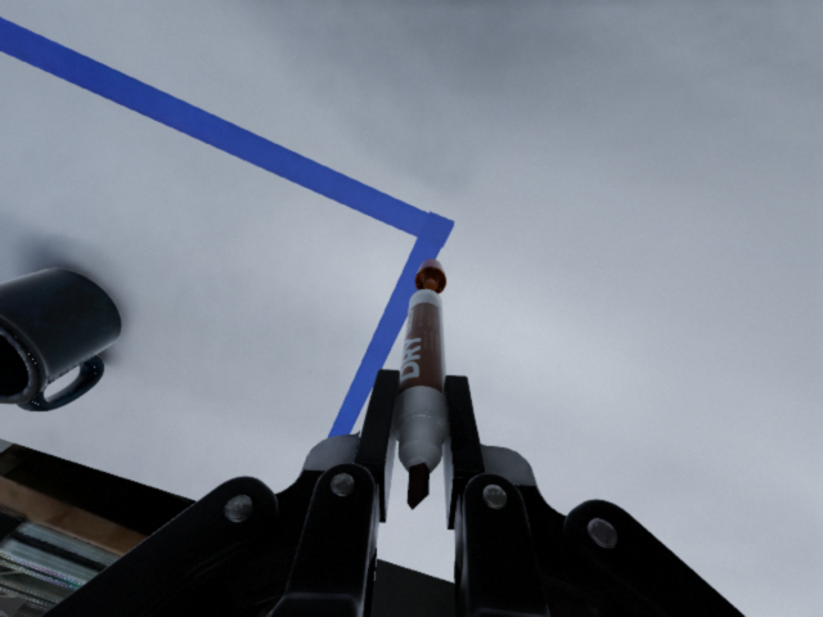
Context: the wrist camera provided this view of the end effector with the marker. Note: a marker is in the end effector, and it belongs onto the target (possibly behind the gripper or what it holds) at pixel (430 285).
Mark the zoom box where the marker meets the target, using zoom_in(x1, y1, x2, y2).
zoom_in(370, 240, 500, 370)
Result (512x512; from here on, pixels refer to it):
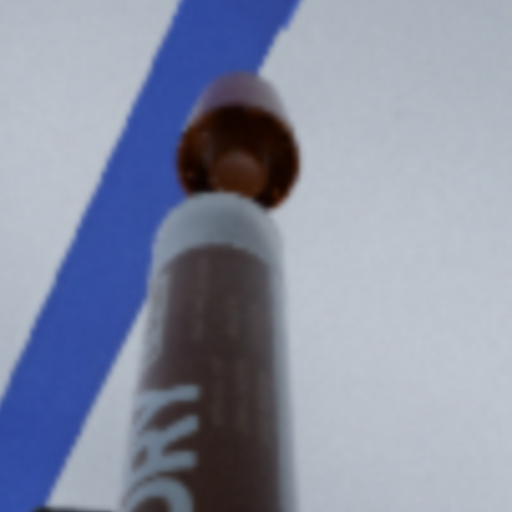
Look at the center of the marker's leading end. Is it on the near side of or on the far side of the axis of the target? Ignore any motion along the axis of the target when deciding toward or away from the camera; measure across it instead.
Far side
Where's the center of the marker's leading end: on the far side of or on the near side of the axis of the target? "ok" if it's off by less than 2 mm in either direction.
Far side
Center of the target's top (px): (237, 176)
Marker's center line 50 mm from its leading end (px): (211, 451)
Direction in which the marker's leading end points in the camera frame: [0.05, -0.42, 0.90]
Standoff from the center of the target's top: 0.0193 m
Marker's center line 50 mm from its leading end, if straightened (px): (203, 456)
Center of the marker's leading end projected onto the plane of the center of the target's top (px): (223, 196)
